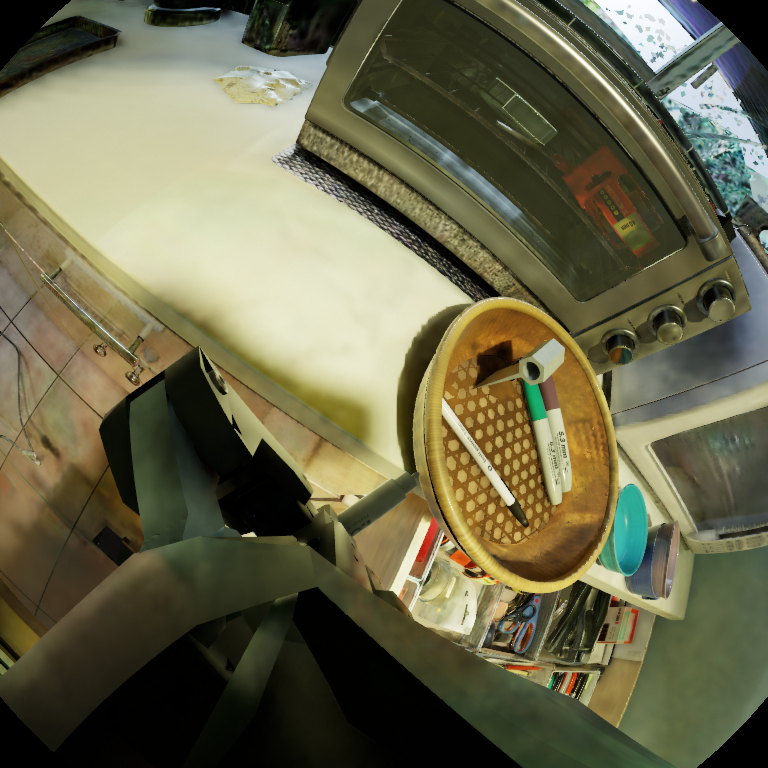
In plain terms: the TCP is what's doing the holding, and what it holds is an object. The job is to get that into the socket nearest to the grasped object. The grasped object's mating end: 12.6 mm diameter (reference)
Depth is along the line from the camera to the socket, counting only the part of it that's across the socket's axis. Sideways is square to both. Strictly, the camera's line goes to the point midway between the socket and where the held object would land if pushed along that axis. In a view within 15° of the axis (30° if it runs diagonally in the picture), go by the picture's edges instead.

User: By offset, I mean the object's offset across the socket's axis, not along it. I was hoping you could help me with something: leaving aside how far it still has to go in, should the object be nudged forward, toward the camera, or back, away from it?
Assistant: back
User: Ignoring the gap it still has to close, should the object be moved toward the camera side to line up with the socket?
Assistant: No
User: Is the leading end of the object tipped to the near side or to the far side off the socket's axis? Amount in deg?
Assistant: 8.4° to the near side
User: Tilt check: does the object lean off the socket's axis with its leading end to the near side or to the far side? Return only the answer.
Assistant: near side
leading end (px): (419, 472)
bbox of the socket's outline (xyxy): [522, 361, 539, 380]
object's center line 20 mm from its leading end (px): (386, 496)
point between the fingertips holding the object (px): (322, 534)
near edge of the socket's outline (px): (537, 365)
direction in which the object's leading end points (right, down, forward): [0.79, -0.45, 0.41]
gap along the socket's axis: 129.4 mm
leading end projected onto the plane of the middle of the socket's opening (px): (539, 371)
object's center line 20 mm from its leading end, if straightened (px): (388, 496)
